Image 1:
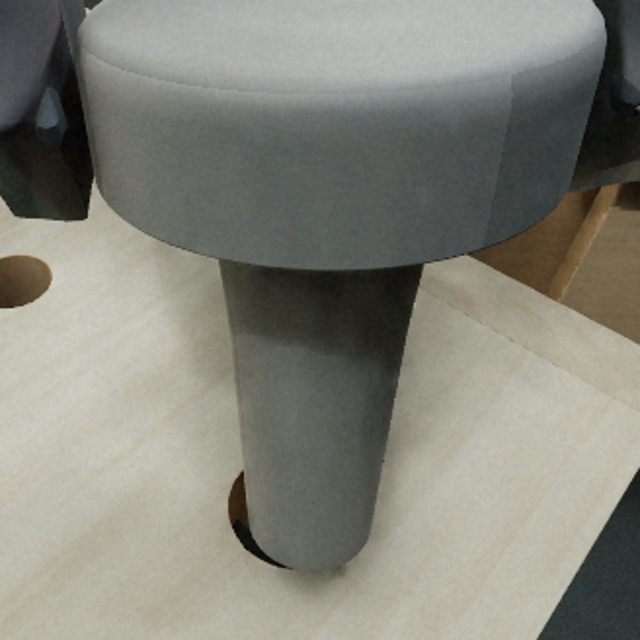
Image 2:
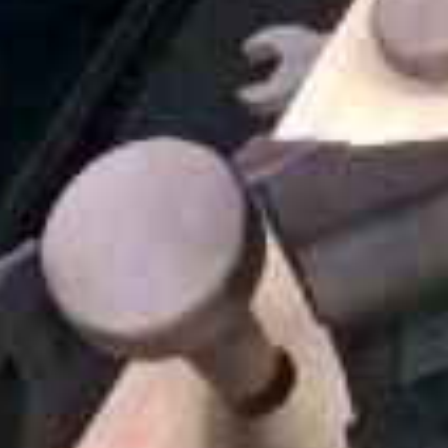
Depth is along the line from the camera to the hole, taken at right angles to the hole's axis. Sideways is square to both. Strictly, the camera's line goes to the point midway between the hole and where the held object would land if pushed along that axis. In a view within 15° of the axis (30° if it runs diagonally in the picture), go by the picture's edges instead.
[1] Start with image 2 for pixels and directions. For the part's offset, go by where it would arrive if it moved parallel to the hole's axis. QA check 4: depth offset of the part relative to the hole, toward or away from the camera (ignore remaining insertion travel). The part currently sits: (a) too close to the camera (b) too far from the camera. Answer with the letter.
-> b
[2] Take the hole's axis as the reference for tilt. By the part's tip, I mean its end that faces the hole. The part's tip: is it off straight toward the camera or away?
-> Away, by 11°.
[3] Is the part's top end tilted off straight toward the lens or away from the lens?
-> Toward the lens, 11 degrees.
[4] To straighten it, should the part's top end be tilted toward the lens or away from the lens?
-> Away from the lens, 11 degrees.
